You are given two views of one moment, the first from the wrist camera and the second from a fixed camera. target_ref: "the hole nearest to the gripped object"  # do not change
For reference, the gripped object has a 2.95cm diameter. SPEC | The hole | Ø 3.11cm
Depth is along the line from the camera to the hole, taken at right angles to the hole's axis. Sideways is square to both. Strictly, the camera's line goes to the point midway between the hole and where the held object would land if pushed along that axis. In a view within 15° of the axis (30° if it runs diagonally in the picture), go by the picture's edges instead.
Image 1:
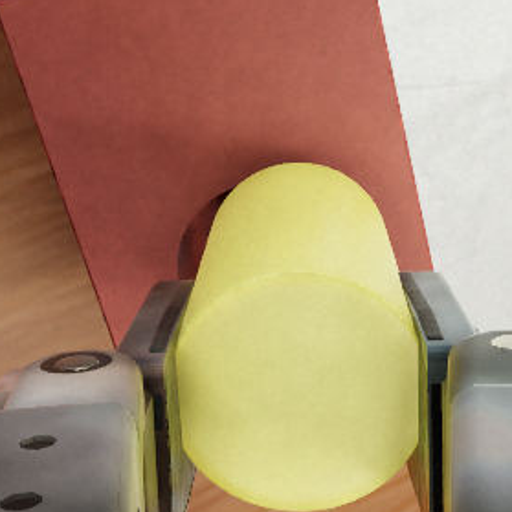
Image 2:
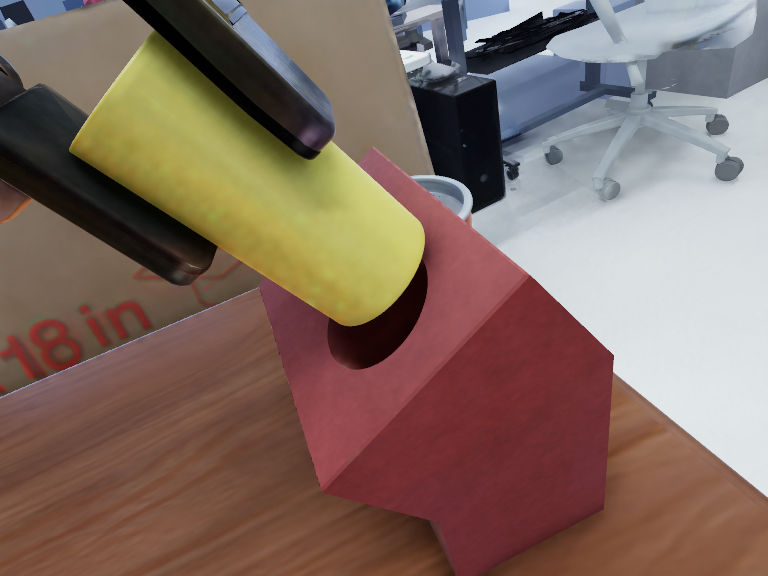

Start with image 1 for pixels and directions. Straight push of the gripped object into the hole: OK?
No. Tilt the gripped object's rear end 5° further from the camera, pivoting on its leading end. Shift the gripped object 5.0 mm to the left and 5.3 mm further from the camera. Then push it straight in.
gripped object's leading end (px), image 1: (297, 250)
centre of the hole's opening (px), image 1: (267, 269)
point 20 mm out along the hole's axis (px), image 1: (262, 317)
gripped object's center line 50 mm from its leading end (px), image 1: (297, 365)
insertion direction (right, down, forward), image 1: [0.06, -0.41, 0.91]
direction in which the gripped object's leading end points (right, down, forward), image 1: [0.06, -0.34, 0.94]
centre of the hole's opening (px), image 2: (373, 305)
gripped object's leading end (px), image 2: (375, 269)
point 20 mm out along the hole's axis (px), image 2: (307, 263)
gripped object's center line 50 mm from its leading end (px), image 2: (175, 116)
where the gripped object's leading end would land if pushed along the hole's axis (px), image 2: (386, 277)
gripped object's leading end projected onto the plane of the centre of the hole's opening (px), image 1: (298, 241)
